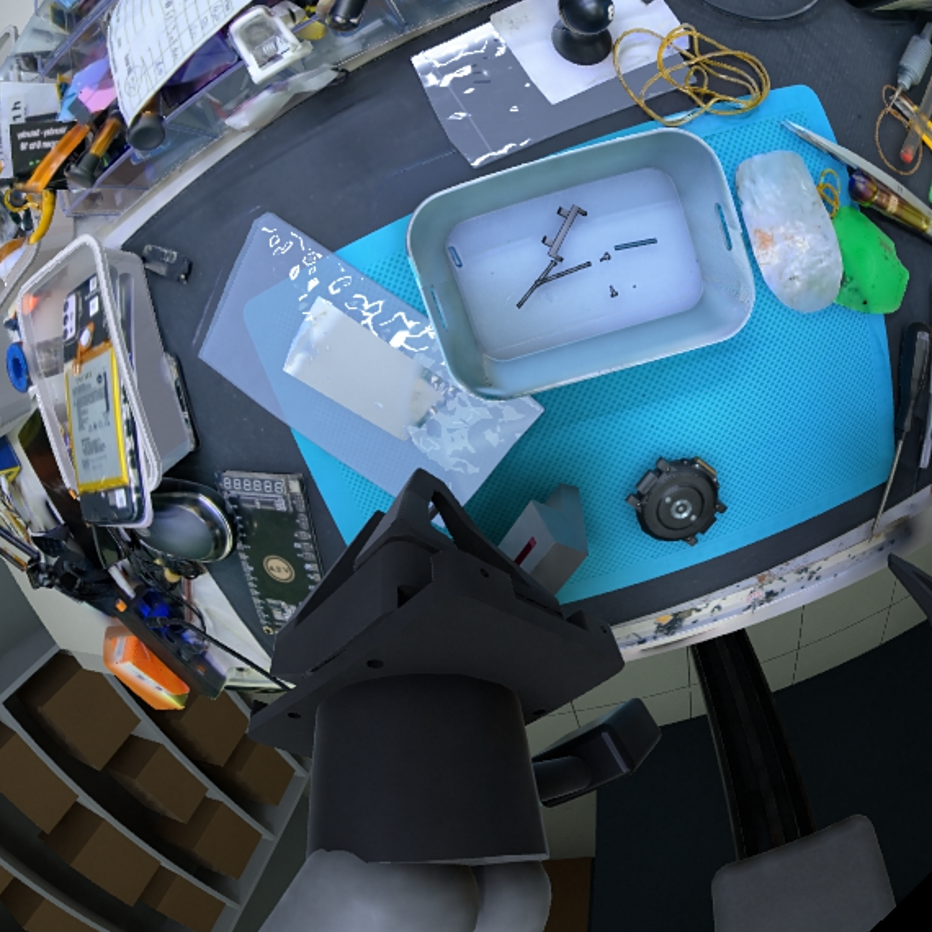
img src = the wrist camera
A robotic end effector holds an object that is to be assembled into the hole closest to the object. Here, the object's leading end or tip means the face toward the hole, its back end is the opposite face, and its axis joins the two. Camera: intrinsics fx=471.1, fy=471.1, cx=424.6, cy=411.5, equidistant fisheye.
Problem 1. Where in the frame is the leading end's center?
(439, 525)
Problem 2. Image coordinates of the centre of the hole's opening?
(513, 567)
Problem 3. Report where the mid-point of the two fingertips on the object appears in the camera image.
(408, 497)
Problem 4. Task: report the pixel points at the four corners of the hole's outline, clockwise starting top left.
(529, 541), (532, 547), (497, 593), (494, 585)
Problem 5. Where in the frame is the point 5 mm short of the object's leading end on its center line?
(430, 519)
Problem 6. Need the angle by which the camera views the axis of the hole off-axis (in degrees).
58
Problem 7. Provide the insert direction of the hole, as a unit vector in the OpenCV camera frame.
[0.87, 0.42, 0.26]
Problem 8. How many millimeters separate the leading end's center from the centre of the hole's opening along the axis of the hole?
33 mm
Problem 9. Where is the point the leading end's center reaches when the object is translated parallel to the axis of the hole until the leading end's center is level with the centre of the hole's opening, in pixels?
(502, 548)
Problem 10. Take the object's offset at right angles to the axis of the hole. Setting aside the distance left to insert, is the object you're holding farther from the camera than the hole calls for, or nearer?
Farther
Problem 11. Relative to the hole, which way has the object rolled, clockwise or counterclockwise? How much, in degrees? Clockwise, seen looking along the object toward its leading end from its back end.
1° clockwise
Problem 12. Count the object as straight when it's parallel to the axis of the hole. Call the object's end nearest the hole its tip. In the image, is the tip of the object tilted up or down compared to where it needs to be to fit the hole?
down
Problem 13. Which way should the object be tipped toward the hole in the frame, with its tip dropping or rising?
rising
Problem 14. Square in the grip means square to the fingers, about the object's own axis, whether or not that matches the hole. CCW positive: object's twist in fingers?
+5°
